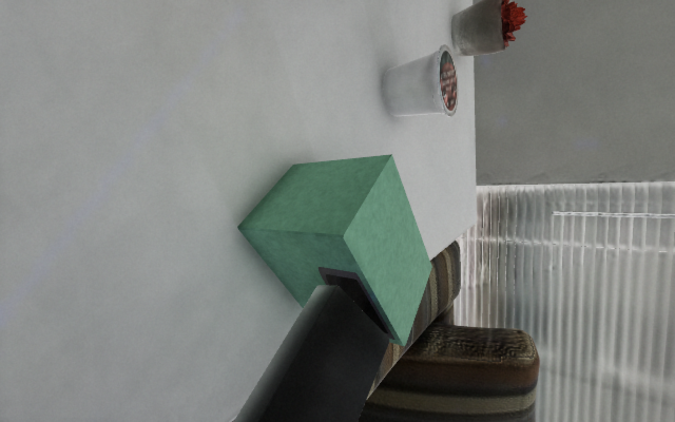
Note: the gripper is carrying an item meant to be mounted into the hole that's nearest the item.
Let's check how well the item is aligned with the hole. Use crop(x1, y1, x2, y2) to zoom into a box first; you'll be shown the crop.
crop(180, 162, 440, 422)
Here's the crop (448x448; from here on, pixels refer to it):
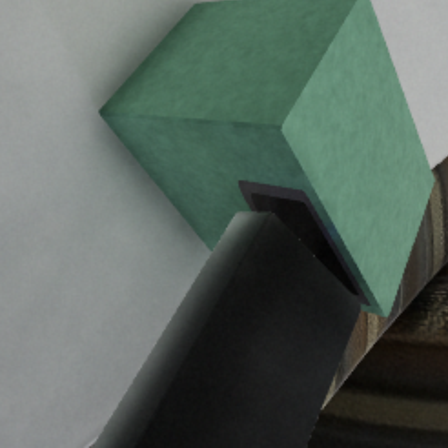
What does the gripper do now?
Twist the item 16 deg clockwise, as seen from its tail end. Then guide it straight in.
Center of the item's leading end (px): [299, 257]
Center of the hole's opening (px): [304, 246]
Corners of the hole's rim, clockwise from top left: [243, 191], [304, 201], [360, 296], [304, 280]
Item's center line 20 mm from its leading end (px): [260, 333]
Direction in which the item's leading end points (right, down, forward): [0.47, -0.69, 0.55]
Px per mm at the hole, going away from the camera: 1.6
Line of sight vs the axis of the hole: 67 deg
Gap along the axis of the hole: 3.2 mm
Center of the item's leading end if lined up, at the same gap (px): [299, 256]
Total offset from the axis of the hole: 0.2 mm
